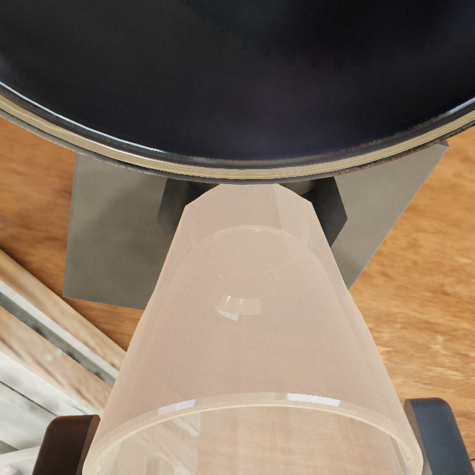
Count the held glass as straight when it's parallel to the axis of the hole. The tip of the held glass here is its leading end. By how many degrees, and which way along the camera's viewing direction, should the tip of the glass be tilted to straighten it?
4° toward the camera
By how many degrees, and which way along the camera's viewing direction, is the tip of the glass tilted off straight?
4° away from the camera
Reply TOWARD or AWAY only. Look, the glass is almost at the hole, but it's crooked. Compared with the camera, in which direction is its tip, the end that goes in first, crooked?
AWAY
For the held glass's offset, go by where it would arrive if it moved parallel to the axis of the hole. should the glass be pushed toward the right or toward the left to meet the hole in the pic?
toward the right
